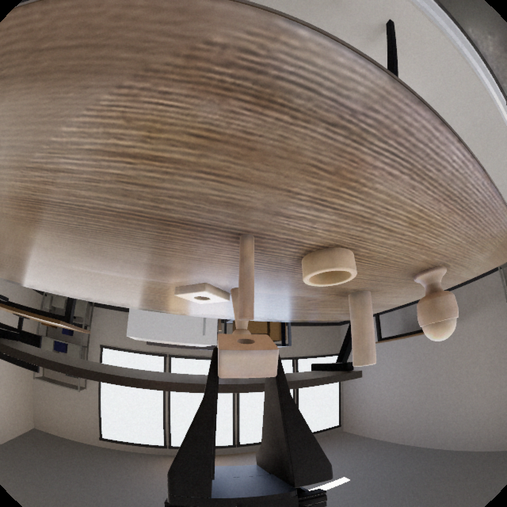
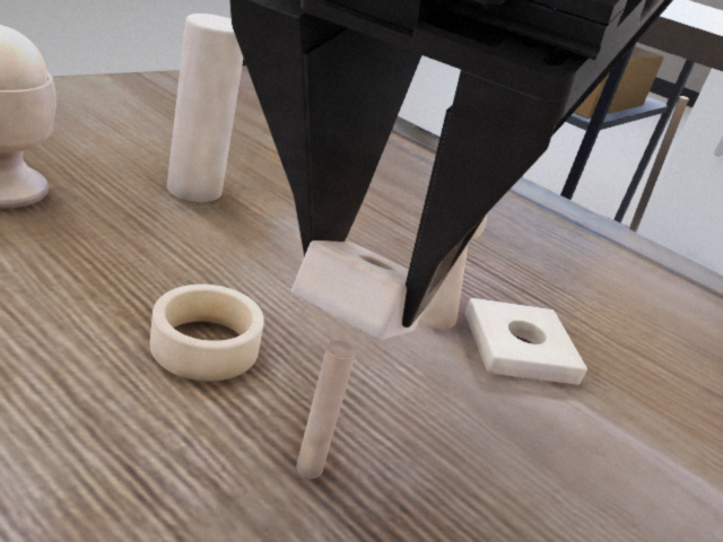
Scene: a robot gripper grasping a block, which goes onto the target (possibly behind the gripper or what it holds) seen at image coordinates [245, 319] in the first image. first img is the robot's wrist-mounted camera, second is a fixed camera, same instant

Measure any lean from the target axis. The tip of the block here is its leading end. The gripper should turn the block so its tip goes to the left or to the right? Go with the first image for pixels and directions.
So the tip goes to the left.
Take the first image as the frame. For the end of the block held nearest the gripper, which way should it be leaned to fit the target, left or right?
right
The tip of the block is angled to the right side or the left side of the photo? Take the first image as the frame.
It is angled to the right side.
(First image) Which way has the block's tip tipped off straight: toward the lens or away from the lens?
Toward the lens, by 21°.
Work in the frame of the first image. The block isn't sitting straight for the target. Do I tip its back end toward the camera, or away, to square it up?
Toward
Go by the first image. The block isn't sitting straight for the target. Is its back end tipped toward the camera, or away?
Away
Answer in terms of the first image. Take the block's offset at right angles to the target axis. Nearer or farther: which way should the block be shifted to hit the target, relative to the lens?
Nearer
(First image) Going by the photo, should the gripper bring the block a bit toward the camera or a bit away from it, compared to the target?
A bit toward the camera, 3.2 mm.
